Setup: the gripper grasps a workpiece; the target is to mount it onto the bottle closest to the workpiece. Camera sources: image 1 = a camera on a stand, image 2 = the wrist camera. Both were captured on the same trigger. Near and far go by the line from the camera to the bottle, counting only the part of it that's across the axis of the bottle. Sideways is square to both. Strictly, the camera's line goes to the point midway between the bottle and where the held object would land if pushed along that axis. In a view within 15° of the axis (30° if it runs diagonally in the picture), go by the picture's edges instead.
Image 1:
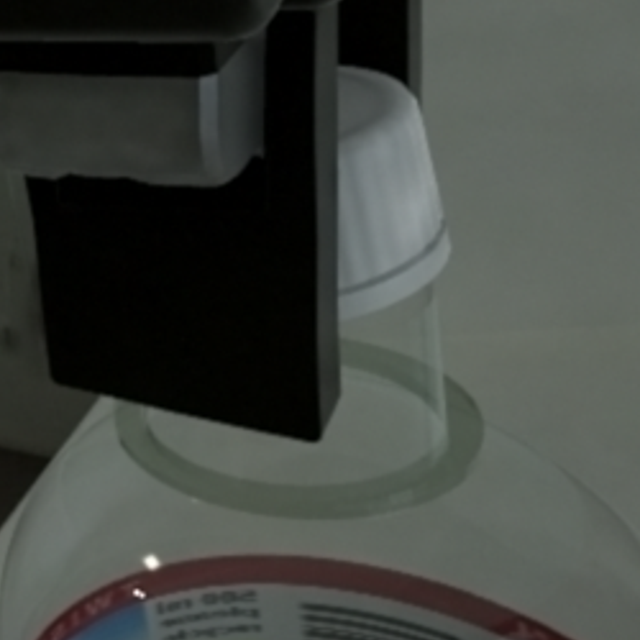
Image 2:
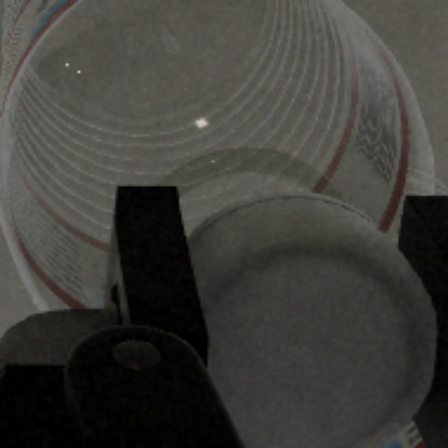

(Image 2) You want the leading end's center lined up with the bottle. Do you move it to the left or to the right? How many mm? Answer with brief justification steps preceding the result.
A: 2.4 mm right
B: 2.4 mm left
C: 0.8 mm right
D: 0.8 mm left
Leading end at (284,308), bottle at (244,264)
Gap along the axis ≈ 15.3 mm
Pushed straight on, it lands at (262,258)
Its miss has a component of 19.7 px to the right
Scale that way ≈ 8.09 px/mm
Offset = 19.7 / 8.09 = 2.4 mm
Answer: B
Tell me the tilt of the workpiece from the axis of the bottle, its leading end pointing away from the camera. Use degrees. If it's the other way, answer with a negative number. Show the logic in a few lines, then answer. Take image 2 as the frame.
If it were straight, the workpiece would be seen about 26° from end-on
It's seen about 21° from end-on
Its tail end leans 26 - 21 = 5° nearer to the camera, so its leading end points further from the camera
Answer: 5
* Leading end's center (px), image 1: (262,256)
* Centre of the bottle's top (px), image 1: (284,408)
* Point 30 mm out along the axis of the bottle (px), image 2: (286,372)
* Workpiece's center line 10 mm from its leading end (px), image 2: (300,339)
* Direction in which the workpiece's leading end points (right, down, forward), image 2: [0.01, -0.20, 0.98]
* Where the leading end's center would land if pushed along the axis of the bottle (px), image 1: (280,394)
